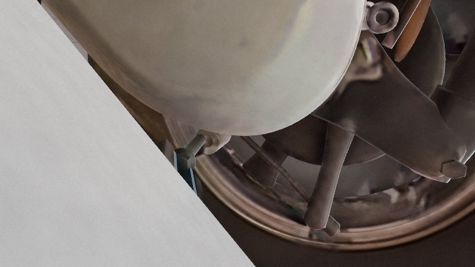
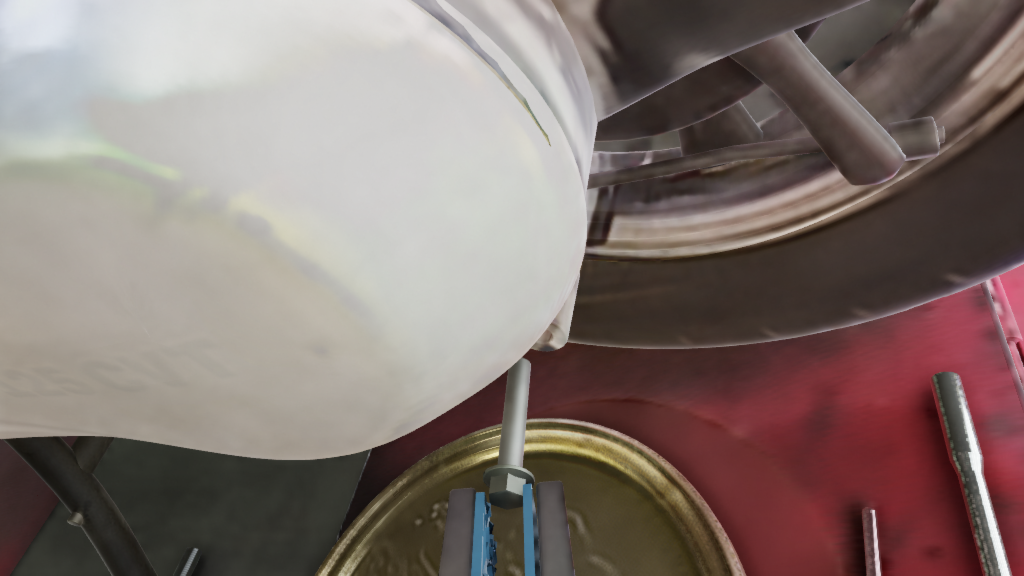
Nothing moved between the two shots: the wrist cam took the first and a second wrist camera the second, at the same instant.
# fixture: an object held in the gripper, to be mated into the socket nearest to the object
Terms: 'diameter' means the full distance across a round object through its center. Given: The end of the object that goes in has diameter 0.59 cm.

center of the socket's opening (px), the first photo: [206, 141]
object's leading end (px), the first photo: [200, 138]
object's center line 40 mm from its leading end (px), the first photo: [179, 164]
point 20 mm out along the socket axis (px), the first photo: [194, 150]
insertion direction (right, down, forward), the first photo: [0.25, -0.21, 0.95]
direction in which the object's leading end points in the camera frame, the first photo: [0.15, -0.28, 0.95]
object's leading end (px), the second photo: [520, 362]
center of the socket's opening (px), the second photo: [540, 336]
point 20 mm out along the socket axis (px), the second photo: [528, 396]
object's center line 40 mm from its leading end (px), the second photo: [506, 501]
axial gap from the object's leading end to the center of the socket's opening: 12 mm
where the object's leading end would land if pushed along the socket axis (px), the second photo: [527, 328]
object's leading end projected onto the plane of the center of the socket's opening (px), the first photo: [207, 134]
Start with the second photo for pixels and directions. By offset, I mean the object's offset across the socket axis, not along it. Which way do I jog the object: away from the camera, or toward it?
away
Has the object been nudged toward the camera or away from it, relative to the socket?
Toward it
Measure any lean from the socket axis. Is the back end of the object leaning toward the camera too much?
Yes
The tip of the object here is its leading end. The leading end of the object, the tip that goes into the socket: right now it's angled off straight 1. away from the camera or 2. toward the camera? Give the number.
1
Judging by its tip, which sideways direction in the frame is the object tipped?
Left
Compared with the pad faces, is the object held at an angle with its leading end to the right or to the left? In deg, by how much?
right, 7 degrees
